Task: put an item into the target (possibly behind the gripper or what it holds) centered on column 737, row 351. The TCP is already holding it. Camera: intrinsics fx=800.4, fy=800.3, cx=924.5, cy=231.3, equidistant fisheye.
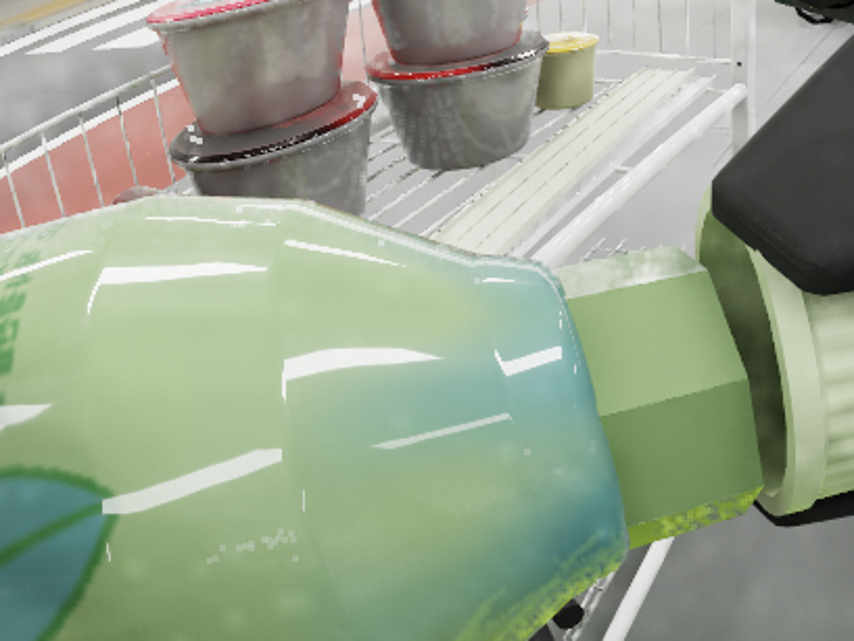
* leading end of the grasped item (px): (708, 380)
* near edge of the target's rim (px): (775, 341)
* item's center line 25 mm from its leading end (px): (455, 443)
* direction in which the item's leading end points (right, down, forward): [0.84, -0.18, 0.52]
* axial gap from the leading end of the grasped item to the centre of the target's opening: 3.2 mm
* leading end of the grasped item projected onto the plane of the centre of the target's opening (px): (739, 373)
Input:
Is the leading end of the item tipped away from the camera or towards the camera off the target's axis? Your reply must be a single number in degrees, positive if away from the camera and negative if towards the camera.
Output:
3.6
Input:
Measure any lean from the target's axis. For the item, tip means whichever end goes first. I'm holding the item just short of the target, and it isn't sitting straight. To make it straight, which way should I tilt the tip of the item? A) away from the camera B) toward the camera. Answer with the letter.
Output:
B
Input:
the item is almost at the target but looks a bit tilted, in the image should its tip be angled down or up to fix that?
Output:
its tip should be angled down.
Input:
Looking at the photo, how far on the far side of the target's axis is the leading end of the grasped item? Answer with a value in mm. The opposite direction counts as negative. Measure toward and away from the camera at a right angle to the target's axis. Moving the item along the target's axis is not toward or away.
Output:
1.2
